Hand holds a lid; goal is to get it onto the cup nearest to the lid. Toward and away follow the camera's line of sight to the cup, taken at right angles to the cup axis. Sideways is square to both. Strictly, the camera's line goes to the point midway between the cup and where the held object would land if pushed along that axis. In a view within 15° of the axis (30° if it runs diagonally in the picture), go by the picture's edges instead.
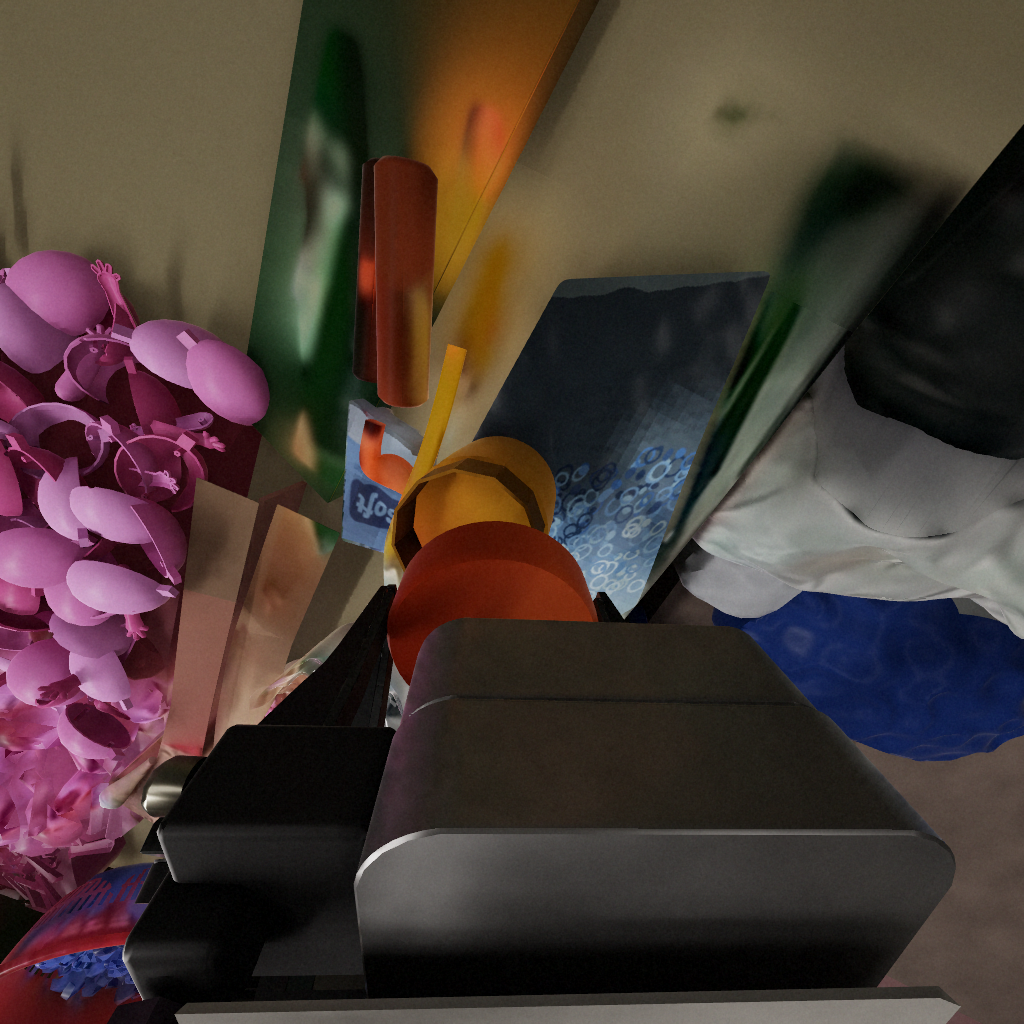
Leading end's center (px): [494, 603]
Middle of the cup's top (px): [463, 544]
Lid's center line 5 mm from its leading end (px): [494, 612]
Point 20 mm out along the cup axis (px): [448, 565]
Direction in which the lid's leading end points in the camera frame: [-0.03, -0.41, 0.91]
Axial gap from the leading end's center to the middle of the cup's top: 18.6 mm
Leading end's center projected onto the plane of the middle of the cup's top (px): [503, 580]
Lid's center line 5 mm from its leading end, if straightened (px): [491, 611]

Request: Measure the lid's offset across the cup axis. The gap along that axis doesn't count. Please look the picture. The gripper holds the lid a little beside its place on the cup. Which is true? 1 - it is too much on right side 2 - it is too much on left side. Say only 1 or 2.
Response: 1

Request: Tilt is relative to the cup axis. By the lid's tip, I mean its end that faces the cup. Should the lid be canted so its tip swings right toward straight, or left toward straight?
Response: Right

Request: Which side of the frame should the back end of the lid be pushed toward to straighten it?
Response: Left

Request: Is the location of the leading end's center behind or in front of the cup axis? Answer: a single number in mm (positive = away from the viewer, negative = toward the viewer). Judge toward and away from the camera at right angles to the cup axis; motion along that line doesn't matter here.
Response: 6.5

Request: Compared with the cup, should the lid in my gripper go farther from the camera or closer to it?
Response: It should go closer to the camera.
